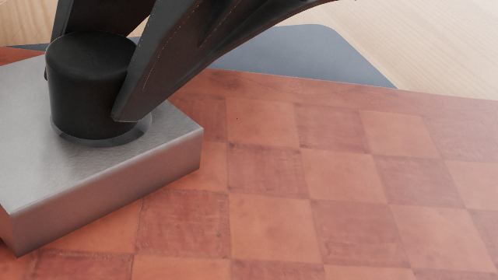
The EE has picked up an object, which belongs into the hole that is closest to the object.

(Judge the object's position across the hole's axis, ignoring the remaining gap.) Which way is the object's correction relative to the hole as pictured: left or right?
Right
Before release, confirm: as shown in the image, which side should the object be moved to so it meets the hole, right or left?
Right
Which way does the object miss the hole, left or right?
left
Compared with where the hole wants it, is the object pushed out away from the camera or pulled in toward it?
Pulled in
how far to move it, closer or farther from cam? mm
farther, 1.0 mm
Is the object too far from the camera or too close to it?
Too close to the camera, by 1.0 mm.
